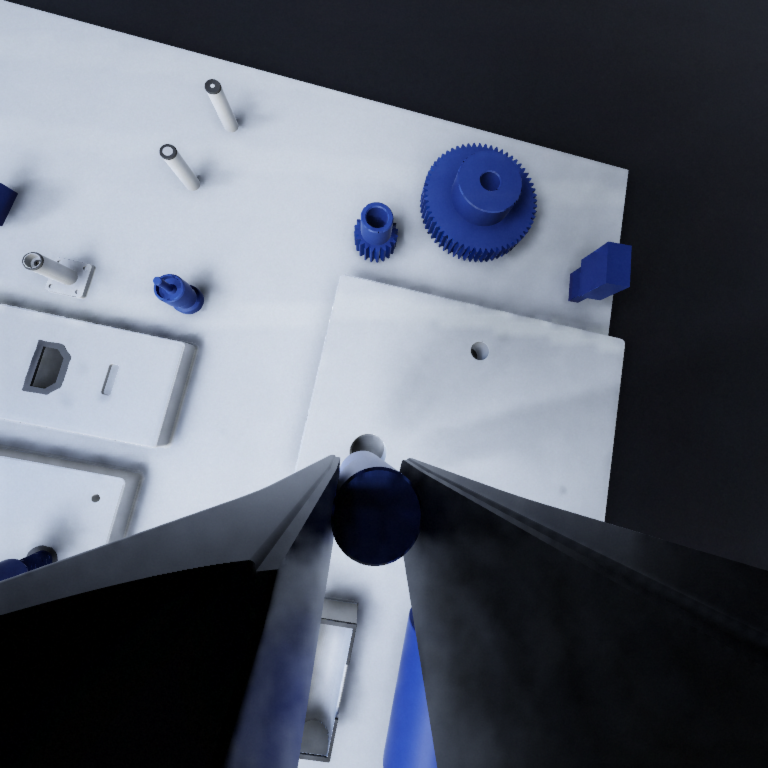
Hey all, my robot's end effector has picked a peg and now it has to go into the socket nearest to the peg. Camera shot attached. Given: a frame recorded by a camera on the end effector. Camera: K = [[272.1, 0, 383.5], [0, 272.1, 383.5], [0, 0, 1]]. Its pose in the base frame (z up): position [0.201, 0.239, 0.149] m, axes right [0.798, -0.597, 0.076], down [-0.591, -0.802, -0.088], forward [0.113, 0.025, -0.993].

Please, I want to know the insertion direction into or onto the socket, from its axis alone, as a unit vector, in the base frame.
[0.00, 0.00, -1.00]
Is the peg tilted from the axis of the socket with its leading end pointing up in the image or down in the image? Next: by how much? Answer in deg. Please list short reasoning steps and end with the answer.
Leading end at (362, 474)
30 mm back along its center line: (369, 492)
If it were straight, that would be at (361, 504)
The difference has a component of 12.0 px up in the image
At about 4.33 px/mm, that's 12.0 / 4.33 = 2.8 mm
Its back end leans asin(2.8 / 30) = 5° that way, so its leading end points down in the image
So: 5 degrees down
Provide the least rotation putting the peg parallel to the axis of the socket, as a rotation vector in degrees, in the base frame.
[2, -6, 0]
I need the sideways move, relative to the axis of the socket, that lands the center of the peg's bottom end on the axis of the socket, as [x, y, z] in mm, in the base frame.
[3.7, 0.4, 0.0]
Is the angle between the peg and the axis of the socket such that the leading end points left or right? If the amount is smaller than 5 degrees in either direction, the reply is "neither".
neither
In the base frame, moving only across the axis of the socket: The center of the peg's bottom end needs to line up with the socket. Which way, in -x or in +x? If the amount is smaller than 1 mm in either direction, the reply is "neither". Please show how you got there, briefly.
Move right ≈ 2.7 mm, along [0.80, -0.60, 0.00]
Move down in the image ≈ -2.5 mm, along [-0.60, -0.80, 0.00]
x: 2.7 × 0.8 + -2.5 × -0.6 = 3.7 mm
So: +x
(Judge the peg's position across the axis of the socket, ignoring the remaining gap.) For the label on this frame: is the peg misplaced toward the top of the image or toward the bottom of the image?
Bottom
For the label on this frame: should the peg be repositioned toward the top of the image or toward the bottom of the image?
Top
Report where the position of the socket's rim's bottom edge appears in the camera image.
(368, 471)
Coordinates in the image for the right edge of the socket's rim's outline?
(386, 452)
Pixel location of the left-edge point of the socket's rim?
(349, 452)
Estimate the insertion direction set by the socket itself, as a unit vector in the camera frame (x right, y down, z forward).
[-0.08, 0.09, 0.99]
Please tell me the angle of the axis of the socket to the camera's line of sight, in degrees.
9
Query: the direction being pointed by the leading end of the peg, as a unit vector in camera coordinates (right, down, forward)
[-0.13, 0.18, 0.97]
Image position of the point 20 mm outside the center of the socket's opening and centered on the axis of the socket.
(369, 460)
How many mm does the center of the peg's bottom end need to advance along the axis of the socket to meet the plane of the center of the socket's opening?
Can't tell exactly when looking along the axis: probably 26 to 40 mm. A side view would settle it.
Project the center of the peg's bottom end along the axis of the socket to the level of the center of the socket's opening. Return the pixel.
(362, 458)
